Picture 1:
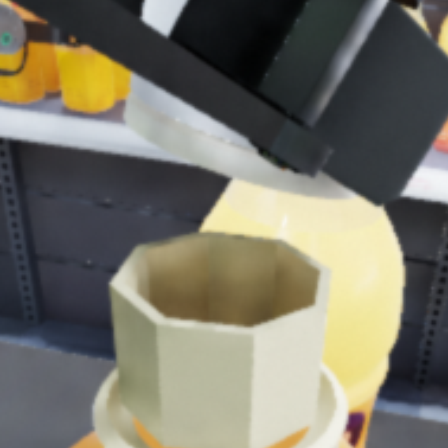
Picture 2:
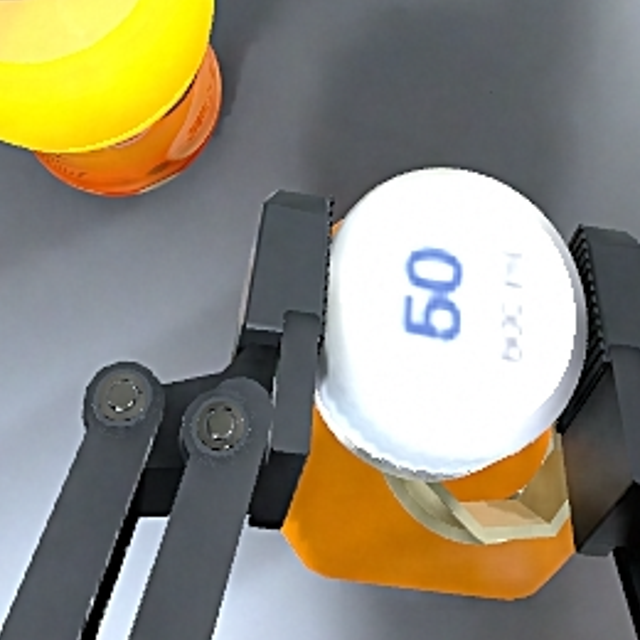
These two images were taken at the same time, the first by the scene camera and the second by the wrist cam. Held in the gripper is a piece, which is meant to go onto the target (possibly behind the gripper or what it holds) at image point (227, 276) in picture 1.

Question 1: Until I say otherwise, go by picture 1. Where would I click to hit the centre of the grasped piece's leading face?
(248, 154)
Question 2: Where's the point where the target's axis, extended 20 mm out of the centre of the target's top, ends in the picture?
(230, 107)
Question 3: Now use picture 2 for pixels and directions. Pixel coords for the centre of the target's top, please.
(509, 431)
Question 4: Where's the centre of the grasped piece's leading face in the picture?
(422, 337)
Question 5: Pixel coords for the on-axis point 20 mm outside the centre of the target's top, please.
(552, 453)
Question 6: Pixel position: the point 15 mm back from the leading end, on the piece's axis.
(448, 309)
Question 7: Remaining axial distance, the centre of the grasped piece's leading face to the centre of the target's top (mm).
9.4 mm
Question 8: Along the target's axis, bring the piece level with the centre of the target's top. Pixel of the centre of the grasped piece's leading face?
(411, 335)
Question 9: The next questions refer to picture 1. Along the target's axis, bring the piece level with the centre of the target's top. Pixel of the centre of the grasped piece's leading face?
(246, 218)
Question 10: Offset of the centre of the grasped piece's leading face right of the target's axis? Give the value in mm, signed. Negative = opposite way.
2.3
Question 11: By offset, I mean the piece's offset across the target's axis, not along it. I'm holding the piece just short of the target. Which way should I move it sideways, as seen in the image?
Left.
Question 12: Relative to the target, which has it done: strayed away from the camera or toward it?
away
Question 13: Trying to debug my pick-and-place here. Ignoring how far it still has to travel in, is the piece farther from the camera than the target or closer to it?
Farther
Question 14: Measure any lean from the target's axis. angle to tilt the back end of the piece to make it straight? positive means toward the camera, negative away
+6°
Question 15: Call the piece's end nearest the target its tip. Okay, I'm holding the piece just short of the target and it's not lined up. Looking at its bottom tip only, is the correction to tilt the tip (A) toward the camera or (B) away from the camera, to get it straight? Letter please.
B
